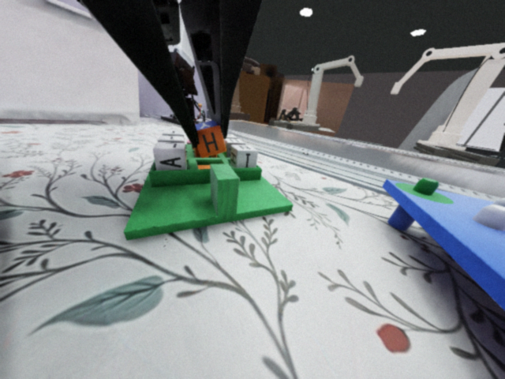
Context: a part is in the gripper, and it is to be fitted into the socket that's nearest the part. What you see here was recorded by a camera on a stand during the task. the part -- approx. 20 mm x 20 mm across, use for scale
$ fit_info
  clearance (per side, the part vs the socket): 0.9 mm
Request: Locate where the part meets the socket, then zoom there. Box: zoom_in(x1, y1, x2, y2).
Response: zoom_in(170, 110, 270, 210)
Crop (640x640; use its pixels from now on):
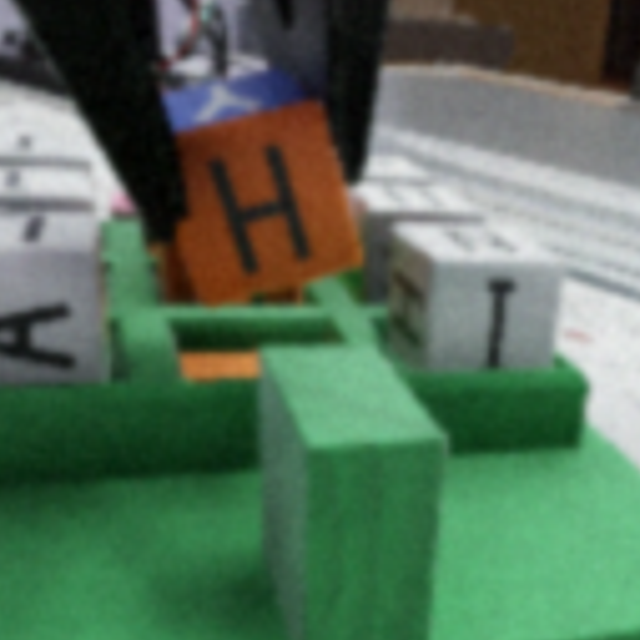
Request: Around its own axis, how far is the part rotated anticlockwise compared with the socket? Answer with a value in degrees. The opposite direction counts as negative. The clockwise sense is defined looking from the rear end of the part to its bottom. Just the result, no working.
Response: -2
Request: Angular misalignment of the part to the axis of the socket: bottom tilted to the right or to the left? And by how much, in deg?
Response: right, 16 degrees
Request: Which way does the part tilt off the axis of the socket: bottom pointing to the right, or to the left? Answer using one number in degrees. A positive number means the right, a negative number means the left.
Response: 16
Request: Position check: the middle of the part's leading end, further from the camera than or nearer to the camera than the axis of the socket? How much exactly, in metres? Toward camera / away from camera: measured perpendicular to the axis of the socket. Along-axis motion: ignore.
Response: nearer, 0.0042 m
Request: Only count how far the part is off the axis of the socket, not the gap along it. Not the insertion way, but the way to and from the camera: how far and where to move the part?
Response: 4.2 mm farther from the camera
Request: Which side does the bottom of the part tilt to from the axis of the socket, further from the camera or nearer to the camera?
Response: further
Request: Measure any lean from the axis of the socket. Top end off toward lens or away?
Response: toward
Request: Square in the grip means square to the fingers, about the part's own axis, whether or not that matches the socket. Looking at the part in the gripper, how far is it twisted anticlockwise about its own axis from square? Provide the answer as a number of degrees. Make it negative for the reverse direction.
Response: -8
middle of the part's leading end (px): (274, 261)
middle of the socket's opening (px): (263, 344)
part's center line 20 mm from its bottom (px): (222, 99)
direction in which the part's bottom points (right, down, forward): [0.13, 0.76, 0.63]
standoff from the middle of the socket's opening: 0.0127 m
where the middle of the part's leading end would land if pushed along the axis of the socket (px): (274, 355)
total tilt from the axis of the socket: 18 degrees
